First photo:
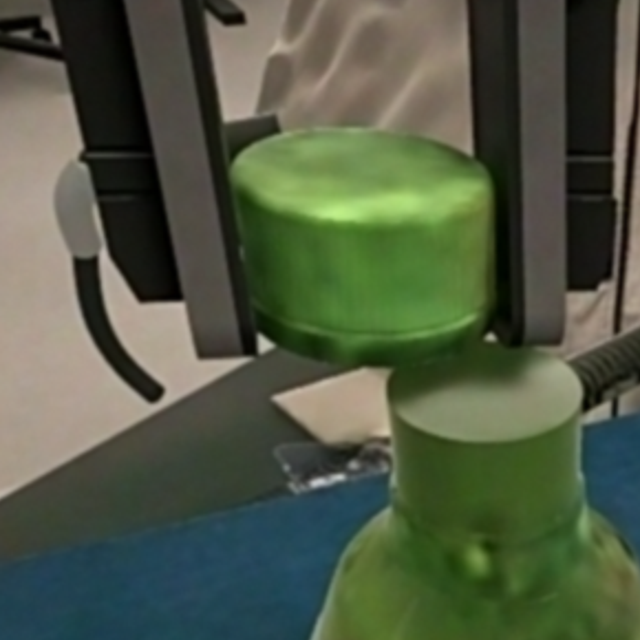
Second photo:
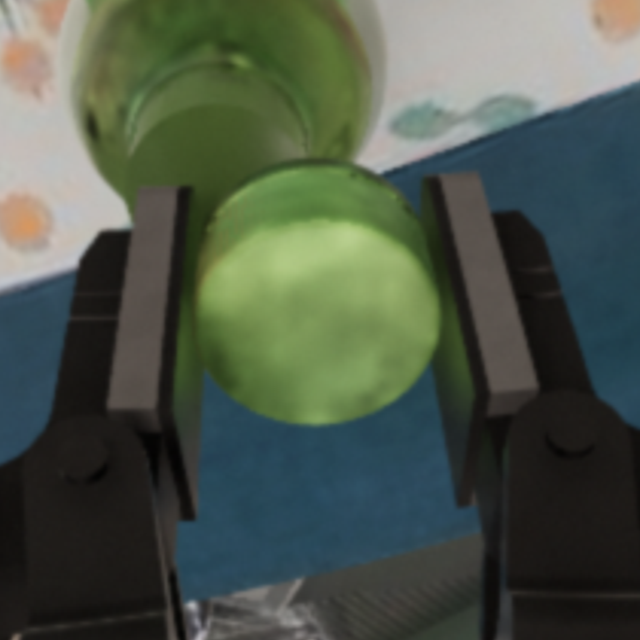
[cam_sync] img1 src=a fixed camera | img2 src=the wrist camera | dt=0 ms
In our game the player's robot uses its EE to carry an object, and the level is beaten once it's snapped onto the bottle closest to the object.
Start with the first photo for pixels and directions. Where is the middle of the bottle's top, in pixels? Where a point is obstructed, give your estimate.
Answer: [485, 386]
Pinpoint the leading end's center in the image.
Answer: [374, 310]
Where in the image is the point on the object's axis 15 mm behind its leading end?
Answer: [365, 185]
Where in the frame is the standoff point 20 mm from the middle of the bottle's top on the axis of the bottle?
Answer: [479, 229]
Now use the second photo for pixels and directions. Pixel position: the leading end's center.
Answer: [313, 261]
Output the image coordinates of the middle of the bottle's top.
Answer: [216, 192]
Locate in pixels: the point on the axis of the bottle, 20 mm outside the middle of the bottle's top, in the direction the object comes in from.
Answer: [212, 263]
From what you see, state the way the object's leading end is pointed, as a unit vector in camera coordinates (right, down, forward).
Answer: [-0.02, -0.33, 0.94]
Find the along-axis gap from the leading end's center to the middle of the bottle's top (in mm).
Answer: 7.5 mm
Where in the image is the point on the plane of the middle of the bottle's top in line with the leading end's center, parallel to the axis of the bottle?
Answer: [309, 235]
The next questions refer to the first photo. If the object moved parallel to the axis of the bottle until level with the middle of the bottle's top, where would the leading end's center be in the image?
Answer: [380, 365]
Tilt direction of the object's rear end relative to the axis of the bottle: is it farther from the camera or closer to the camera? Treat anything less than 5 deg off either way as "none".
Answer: none
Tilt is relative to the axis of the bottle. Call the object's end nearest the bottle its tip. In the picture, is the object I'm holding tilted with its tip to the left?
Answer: Yes
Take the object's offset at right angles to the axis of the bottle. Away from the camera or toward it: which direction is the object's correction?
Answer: Toward the camera.
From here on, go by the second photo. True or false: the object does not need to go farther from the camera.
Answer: True
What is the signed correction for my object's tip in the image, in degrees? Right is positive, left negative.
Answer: -2.1°
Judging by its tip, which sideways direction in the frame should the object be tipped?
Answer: Left
